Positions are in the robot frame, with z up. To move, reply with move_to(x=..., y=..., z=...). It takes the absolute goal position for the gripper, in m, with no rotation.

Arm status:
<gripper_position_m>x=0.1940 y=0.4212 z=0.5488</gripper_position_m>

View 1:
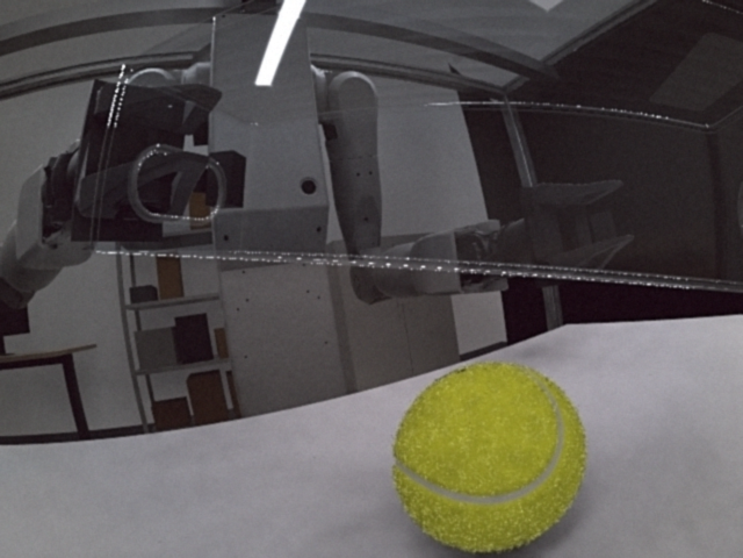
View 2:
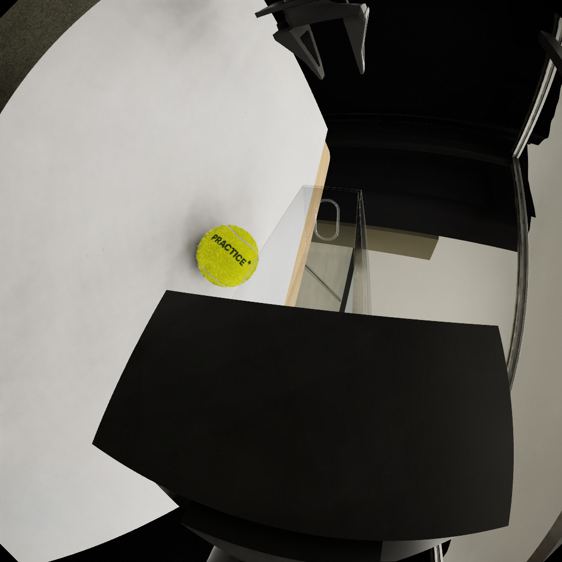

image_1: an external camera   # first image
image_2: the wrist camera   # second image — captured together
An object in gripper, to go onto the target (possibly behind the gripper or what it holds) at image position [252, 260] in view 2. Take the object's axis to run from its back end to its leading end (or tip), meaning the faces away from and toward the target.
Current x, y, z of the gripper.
x=0.1940 y=0.4212 z=0.5488
